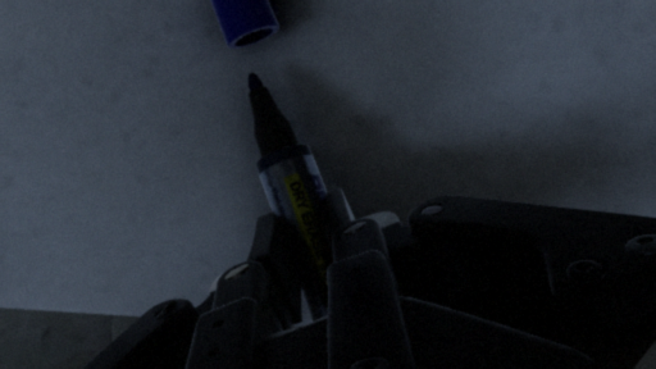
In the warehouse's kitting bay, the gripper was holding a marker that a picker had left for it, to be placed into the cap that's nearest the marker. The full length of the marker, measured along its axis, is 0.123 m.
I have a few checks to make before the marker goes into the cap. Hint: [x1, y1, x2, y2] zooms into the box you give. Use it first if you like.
[150, 0, 290, 140]
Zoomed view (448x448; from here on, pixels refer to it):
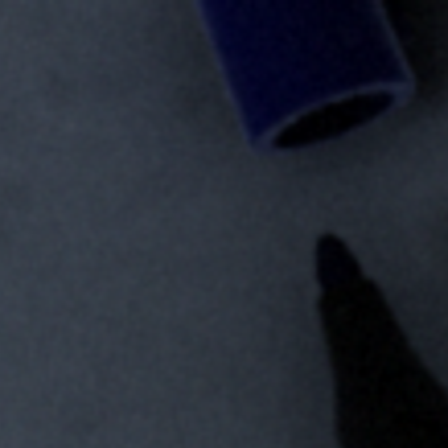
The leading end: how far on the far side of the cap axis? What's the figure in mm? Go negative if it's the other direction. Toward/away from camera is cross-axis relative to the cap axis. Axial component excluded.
0
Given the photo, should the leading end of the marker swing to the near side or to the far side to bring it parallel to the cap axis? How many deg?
Near side, 13°
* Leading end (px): (324, 234)
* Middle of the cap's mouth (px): (333, 119)
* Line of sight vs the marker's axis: 66°
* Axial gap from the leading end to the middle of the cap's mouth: 11 mm
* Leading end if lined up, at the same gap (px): (372, 216)
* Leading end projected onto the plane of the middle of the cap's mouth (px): (285, 137)
